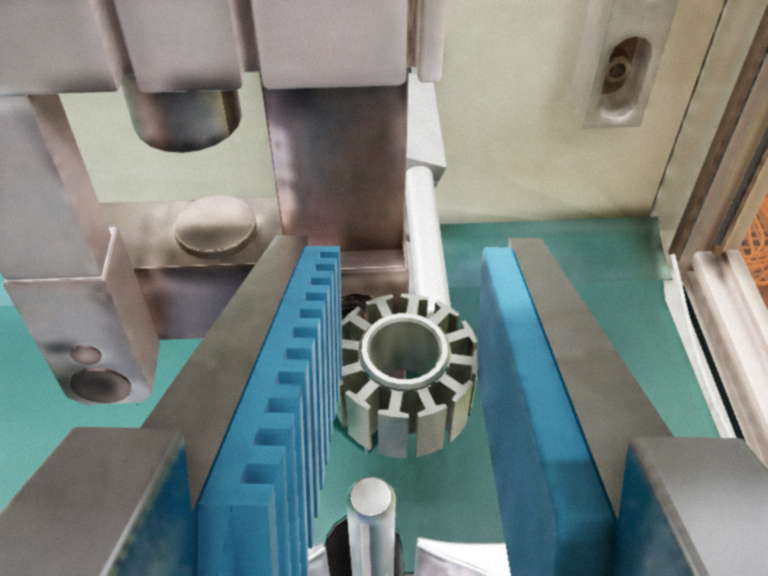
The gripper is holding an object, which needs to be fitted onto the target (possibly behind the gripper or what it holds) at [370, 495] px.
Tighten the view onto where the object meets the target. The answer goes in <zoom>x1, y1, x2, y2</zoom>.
<zoom>250, 250, 550, 550</zoom>
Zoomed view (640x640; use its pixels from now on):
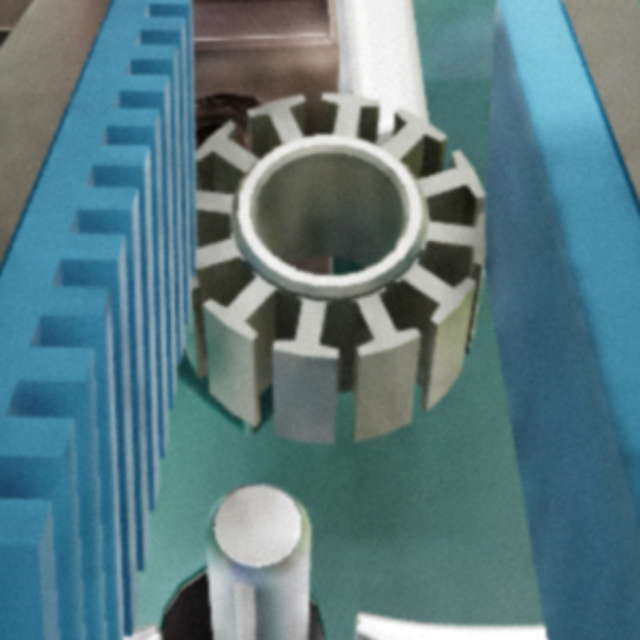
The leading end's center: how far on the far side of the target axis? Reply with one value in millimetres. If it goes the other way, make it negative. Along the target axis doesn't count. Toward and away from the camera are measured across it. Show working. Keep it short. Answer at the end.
Leading end at (326, 317), target at (257, 523)
Gap along the axis ≈ 23.2 mm
Pushed straight on, it lands at (320, 496)
Its miss has a component of 27.3 px away from the camera
Scale that way ≈ 13.27 px/mm
Offset = 27.3 / 13.27 = 2.1 mm
=> 2.1
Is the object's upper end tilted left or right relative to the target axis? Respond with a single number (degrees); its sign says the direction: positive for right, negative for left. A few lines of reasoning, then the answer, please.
Leading end at (326, 317)
10 mm back along its center line: (329, 222)
If it were straight, that would be at (329, 218)
The difference has a component of 0.5 px left
At about 18.15 px/mm, that's 0.5 / 18.15 = 0.0 mm
Its upper end leans asin(0.0 / 10) = 0° that way
=> 0
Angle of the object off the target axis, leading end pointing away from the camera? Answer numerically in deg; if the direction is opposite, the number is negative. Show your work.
Leading end at (326, 317)
10 mm back along its center line: (329, 222)
If it were straight, that would be at (329, 218)
The difference has a component of 3.8 px toward the camera
At about 14.78 px/mm, that's 3.8 / 14.78 = 0.3 mm
Its upper end leans asin(0.3 / 10) = 2° that way, so its leading end points away from the camera
=> 2
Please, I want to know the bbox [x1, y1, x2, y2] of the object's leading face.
[179, 197, 472, 451]
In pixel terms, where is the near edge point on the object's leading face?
(328, 451)
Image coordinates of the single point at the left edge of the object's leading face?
(180, 316)
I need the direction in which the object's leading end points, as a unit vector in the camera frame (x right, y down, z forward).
[0.00, 0.63, 0.78]
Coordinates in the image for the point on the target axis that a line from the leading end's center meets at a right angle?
(252, 346)
